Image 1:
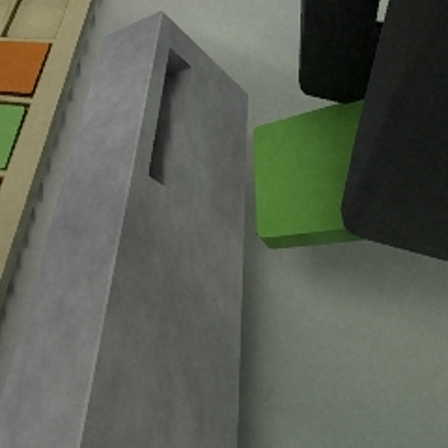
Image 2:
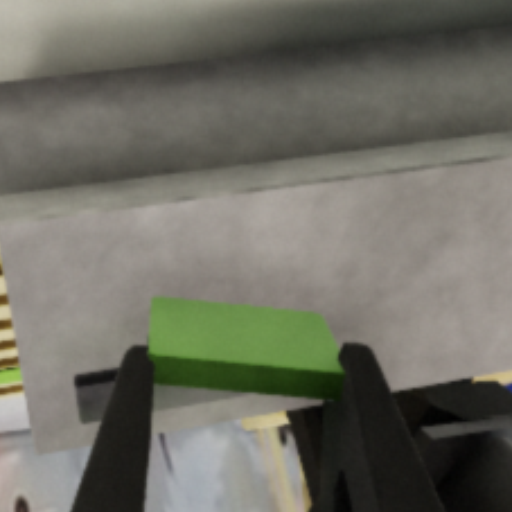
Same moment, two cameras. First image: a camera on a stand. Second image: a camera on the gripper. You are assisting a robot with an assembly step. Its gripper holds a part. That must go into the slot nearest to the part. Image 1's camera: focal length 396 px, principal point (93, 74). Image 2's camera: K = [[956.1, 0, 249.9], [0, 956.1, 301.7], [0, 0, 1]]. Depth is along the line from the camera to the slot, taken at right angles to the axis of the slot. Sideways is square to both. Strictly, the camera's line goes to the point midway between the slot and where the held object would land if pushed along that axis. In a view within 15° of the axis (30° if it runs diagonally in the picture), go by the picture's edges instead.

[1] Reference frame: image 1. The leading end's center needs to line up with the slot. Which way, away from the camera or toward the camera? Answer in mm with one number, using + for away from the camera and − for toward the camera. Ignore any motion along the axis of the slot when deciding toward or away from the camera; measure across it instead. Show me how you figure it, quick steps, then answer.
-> Image 1: leading end at (258, 182), slot at (172, 114)
Image 2: leading end at (235, 316), slot at (169, 384)
Let g be the gap along the axis, d the offset away from image 1's camera, and s the offset downward in image 1
s ≈ 15.1 mm
In image 1 it looks 12.5 mm out along the axis: 0.82 g + 0.57 d - 0.06 s = 12.5
In image 2 it looks -5.6 mm out along the axis: 0.41 g - 0.88 d - 0.24 s = -5.6
Solving: g = 11.2 mm, d = 7.4 mm
=> -7.4

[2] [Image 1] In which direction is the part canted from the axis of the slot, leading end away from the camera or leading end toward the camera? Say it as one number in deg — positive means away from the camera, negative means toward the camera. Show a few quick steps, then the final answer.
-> Leading end at (258, 182)
10 mm back along its center line: (314, 170)
If it were straight, that would be at (315, 178)
The difference has a component of 2.2 px away from the camera
At about 2.09 px/mm, that's 2.2 / 2.09 = 1.1 mm
Its rear end leans asin(1.1 / 10) = 6° that way, so its leading end points toward the camera
=> -6

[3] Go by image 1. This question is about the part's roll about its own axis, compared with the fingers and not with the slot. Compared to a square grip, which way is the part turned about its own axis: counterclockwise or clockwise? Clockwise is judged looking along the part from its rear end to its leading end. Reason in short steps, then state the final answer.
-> Across its leading end, its midline runs from (256, 132) to (261, 245)
Square in the fingers, that would run from (255, 131) to (262, 246)
So it's rolled about 2° clockwise
=> Clockwise

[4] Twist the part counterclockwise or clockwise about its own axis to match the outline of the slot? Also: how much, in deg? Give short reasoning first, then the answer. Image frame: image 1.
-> Across its leading end, its midline runs from (256, 132) to (261, 245)
Matched to the slot, that would run from (250, 125) to (268, 251)
So it's rolled about 12° clockwise
=> Counterclockwise, 12°

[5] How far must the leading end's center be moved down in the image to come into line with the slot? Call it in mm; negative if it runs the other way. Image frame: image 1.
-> -15.1

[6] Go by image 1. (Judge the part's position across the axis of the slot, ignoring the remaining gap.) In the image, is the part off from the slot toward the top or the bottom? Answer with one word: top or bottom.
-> bottom
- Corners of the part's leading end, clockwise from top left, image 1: (252, 127), (261, 138), (266, 251), (255, 238)
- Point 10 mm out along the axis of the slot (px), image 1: (216, 105)
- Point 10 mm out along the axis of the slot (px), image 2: (180, 410)
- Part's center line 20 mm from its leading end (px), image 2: (246, 364)
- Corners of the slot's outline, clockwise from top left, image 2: (72, 375), (257, 345), (261, 392), (80, 424)
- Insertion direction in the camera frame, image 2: [-0.23, -0.30, 0.92]
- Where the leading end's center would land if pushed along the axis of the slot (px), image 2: (220, 293)
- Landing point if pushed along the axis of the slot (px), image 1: (206, 185)

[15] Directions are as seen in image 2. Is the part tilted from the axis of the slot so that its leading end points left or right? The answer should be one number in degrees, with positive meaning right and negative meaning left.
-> 7
